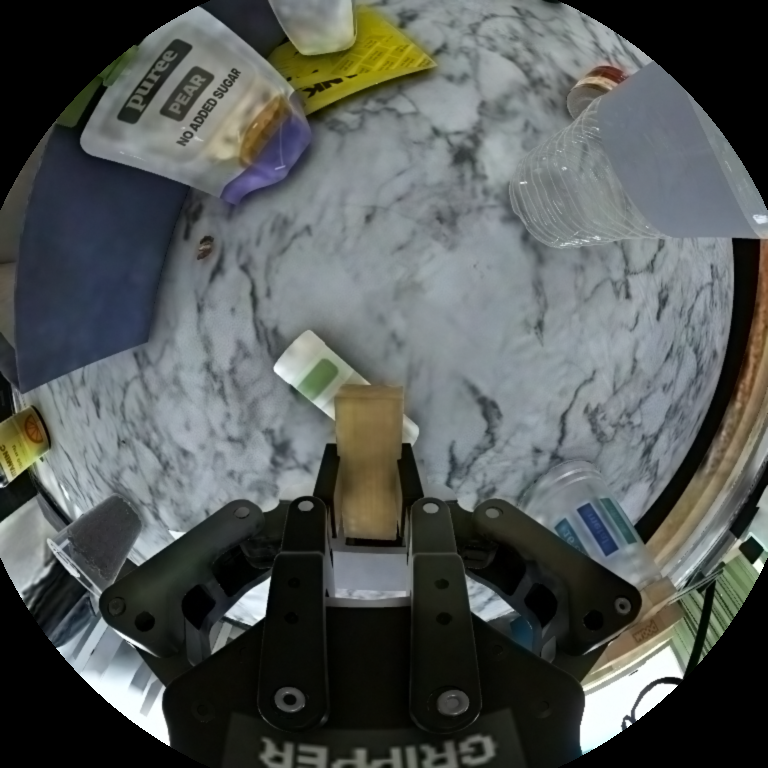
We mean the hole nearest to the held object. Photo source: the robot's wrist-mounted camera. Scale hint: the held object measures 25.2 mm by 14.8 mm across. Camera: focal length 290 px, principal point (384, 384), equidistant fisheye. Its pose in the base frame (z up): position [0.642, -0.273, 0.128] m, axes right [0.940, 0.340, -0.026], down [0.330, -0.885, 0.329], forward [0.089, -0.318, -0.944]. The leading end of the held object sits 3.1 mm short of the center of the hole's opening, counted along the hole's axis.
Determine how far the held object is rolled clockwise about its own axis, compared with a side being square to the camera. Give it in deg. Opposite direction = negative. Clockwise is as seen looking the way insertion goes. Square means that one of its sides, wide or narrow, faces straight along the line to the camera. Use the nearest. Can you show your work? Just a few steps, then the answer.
Across its leading end, its midline runs from (346, 527) to (396, 530)
Square to the camera, that would run from (346, 528) to (396, 528)
So it's rolled about 5° clockwise
=> 5

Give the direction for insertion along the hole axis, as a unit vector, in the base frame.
[0.33, -0.94, 0.00]

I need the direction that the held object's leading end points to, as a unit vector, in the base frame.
[0.32, -0.95, 0.00]

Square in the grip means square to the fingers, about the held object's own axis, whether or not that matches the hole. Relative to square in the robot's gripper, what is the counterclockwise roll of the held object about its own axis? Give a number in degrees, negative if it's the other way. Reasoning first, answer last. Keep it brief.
Across its leading end, its midline runs from (346, 527) to (396, 530)
Square in the fingers, that would run from (346, 528) to (396, 528)
So it's rolled about 5° clockwise
=> -5

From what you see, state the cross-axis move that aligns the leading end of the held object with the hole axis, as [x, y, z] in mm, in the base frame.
[2.9, 1.0, -0.1]

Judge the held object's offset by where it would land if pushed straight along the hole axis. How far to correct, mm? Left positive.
-3.1 mm

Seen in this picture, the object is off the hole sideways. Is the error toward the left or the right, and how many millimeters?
Toward the left, 3.1 mm

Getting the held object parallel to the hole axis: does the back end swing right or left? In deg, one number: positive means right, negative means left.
-1
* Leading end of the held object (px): (371, 528)
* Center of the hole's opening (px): (377, 532)
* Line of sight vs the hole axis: 41 degrees
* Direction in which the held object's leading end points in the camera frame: [-0.02, 0.94, 0.33]
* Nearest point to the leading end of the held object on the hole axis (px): (377, 528)
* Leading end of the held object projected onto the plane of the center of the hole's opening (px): (371, 532)
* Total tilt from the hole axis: 1 degree
